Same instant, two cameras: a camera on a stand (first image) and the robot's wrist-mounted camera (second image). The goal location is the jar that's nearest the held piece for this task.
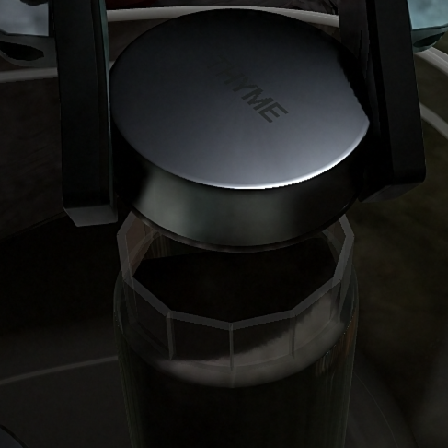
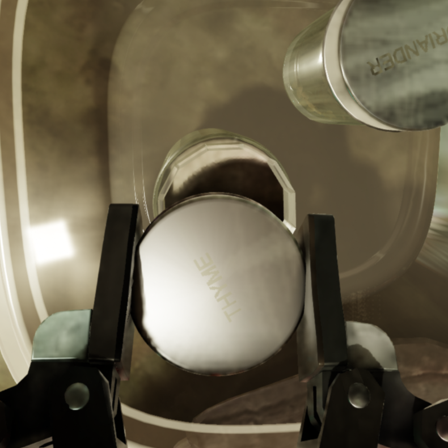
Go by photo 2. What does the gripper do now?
Tilt the held piece's rear end 7.0 degrees toward the bottom of the picture, pivoting on its leading end. Shift the held piece 3 mm to the right and 16 mm toward the top of the picture. Then push it straight on.
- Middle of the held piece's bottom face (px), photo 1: (240, 148)
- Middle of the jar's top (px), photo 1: (237, 235)
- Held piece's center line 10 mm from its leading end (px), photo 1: (243, 107)
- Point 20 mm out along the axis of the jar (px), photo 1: (236, 139)
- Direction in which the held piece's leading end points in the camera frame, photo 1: [-0.16, 0.71, 0.69]
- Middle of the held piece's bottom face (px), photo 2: (216, 277)
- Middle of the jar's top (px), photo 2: (227, 214)
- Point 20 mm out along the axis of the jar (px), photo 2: (234, 229)
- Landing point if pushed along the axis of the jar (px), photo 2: (215, 272)
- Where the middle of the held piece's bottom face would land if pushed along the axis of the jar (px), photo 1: (240, 167)
